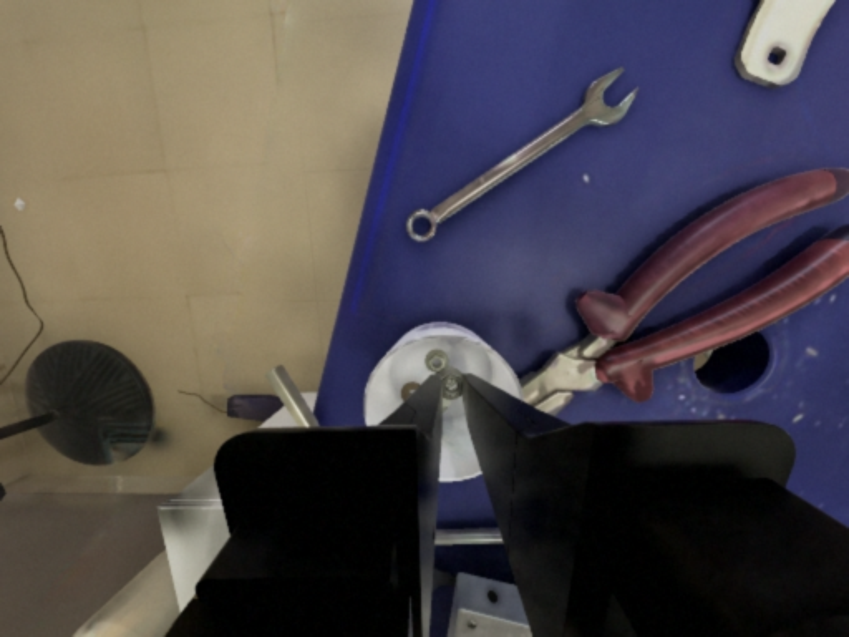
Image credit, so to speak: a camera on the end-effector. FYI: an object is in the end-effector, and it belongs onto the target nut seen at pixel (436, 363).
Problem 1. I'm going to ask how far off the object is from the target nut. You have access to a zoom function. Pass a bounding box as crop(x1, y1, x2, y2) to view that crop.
crop(360, 300, 530, 470)
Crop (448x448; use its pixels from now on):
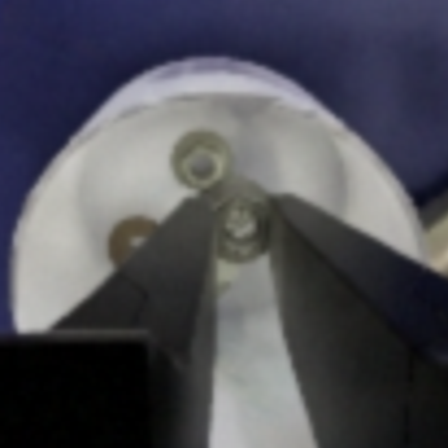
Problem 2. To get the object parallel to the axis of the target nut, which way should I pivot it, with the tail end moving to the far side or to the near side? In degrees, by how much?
Can't tell exactly from this view: somewhere between 12.0° to the near side and 30.0° to the far side. I'd look again from closer, or from another side.
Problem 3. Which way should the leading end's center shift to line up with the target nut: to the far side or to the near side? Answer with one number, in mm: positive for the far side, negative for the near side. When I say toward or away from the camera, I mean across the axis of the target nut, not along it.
0.6
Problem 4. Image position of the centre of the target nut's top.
(202, 167)
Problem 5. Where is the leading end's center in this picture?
(237, 219)
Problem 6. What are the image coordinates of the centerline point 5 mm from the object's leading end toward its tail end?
(240, 225)
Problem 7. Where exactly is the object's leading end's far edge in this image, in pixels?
(241, 262)
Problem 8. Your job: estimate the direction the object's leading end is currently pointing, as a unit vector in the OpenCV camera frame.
[0.01, 0.09, 1.00]
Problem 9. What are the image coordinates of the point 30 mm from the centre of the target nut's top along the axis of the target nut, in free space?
(203, 227)
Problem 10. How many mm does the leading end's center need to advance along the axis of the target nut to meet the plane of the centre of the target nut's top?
Unclear from this far: about 26 to 41 mm. A closer look would help.
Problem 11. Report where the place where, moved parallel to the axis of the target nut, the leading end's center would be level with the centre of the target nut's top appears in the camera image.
(229, 163)
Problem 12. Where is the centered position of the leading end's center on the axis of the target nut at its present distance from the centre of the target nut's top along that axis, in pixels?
(203, 225)
